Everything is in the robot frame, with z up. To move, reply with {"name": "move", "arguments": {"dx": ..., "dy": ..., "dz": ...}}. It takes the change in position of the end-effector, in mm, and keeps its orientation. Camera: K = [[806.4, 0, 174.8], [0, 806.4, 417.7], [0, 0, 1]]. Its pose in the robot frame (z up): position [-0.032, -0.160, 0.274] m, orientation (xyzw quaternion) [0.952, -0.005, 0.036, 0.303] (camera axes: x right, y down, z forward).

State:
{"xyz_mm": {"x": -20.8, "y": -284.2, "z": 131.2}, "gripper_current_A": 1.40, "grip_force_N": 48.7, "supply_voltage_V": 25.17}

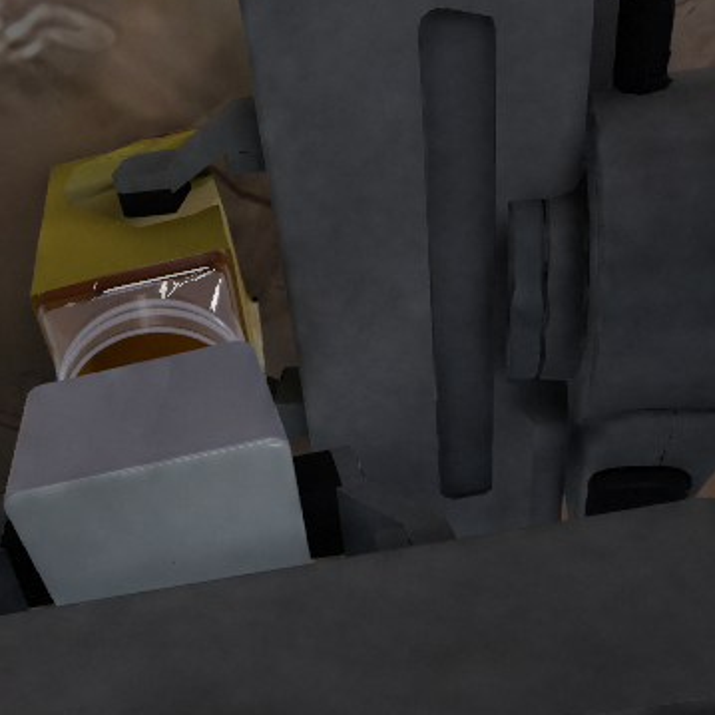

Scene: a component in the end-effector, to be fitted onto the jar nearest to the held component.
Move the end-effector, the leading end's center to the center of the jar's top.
{"name": "move", "arguments": {"dx": -0.5, "dy": -0.5, "dz": -15.2}}
